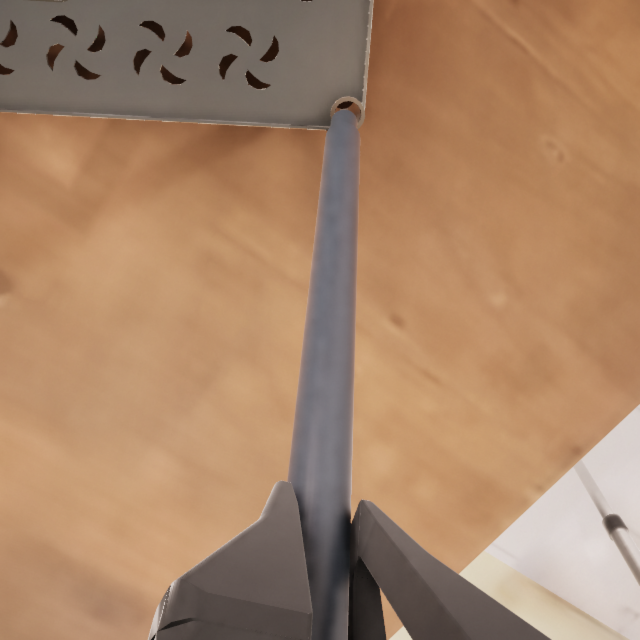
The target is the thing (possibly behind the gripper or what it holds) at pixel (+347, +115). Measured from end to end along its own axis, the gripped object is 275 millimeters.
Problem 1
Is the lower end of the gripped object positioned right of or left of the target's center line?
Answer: Left
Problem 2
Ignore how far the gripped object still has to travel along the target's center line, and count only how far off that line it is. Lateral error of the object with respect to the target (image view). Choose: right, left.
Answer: Left
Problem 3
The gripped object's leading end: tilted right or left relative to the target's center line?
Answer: Right
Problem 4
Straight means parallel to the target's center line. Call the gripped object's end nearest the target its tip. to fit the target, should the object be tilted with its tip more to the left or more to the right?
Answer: left
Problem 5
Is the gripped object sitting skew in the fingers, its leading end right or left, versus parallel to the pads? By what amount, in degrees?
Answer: 0°
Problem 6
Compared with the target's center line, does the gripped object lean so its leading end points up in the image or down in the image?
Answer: Up
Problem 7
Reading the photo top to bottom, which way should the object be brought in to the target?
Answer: Toward the top
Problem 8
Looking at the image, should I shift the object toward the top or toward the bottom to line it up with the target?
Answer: Shift it toward the top of the image.
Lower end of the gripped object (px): (344, 122)
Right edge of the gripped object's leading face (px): (357, 122)
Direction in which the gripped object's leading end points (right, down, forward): [0.05, -0.62, 0.79]
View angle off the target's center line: 10°
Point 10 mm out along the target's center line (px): (348, 118)
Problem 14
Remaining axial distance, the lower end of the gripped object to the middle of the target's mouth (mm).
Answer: Hard to tell when looking along the axis: probably 0 to 20 mm. A side view would help.
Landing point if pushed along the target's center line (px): (343, 120)
